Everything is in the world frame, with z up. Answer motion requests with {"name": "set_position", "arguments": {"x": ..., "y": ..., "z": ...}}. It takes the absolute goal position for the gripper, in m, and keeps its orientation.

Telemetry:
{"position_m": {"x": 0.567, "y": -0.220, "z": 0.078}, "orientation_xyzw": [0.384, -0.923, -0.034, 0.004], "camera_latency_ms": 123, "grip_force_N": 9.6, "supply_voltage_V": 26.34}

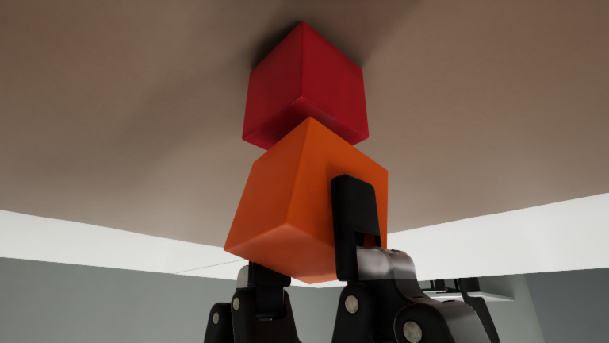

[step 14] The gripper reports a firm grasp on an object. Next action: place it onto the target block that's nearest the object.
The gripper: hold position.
{"name": "set_position", "arguments": {"x": 0.567, "y": -0.220, "z": 0.078}}
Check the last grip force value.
9.6 N
